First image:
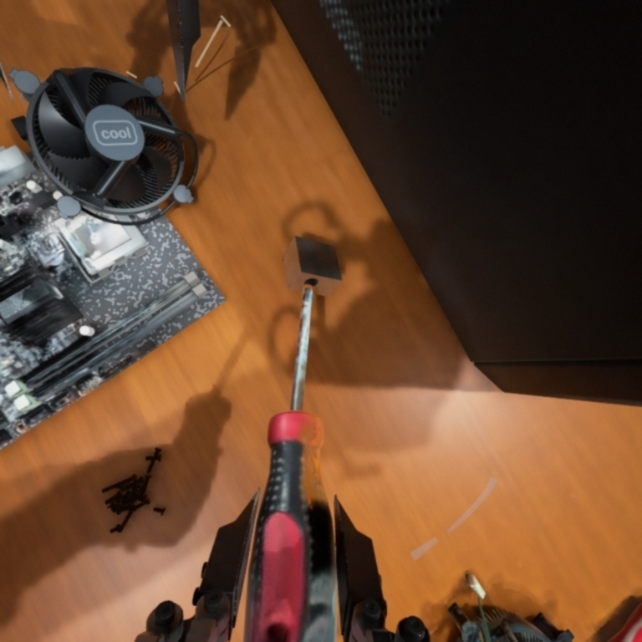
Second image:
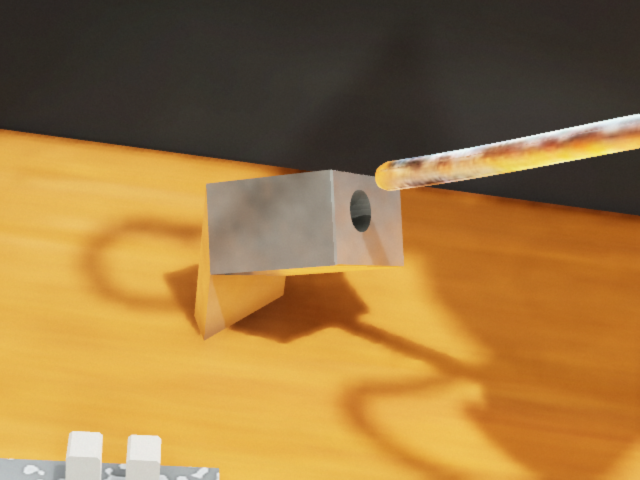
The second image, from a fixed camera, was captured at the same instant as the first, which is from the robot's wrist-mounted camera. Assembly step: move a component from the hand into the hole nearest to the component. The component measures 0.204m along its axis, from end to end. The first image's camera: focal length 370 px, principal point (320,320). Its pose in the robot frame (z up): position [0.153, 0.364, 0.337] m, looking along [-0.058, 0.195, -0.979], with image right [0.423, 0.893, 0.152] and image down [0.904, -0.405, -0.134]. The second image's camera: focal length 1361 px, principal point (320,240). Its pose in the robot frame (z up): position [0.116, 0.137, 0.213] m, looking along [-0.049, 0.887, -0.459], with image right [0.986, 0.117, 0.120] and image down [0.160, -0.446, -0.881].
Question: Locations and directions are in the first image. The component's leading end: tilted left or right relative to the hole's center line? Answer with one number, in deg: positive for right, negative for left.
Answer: 9
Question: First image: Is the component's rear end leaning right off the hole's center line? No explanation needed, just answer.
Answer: No
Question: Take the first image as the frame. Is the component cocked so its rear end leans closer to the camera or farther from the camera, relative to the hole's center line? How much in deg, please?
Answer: 6° closer
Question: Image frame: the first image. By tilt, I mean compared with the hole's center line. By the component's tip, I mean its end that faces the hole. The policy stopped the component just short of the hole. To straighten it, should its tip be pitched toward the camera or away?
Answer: Its tip should be pitched toward the camera.
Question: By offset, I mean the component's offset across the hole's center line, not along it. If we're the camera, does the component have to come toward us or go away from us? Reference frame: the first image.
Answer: away from us
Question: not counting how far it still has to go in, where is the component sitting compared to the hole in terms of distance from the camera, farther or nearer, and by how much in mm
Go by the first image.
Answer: nearer, 10 mm
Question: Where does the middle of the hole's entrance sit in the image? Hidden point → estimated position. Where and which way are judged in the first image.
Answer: (311,282)
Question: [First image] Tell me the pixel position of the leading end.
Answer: (307,286)
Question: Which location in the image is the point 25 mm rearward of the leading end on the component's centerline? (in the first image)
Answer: (306,315)
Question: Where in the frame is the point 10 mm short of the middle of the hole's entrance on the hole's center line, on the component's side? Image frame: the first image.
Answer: (313,293)
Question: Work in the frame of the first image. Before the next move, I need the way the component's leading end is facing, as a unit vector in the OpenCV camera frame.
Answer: [0.01, -0.82, 0.57]
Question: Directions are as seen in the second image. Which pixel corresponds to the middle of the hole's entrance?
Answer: (360,210)
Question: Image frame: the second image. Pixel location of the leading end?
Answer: (381,177)
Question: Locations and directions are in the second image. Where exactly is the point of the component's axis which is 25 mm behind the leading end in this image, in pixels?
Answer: (474,165)
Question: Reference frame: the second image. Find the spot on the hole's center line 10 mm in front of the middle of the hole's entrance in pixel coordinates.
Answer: (399,207)
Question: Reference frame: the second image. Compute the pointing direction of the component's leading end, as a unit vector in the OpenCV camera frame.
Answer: [-0.76, 0.07, 0.64]
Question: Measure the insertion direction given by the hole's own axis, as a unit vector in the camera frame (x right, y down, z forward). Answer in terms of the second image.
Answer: [-0.87, 0.07, 0.49]
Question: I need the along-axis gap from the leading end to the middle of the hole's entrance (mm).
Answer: 10
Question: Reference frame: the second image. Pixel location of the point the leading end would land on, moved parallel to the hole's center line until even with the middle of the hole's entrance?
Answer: (343,181)
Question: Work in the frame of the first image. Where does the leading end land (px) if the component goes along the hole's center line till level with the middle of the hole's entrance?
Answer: (305,275)
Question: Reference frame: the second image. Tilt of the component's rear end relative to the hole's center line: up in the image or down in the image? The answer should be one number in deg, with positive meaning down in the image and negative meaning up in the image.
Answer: -1
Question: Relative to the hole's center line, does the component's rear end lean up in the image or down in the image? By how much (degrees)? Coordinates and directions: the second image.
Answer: 1° up
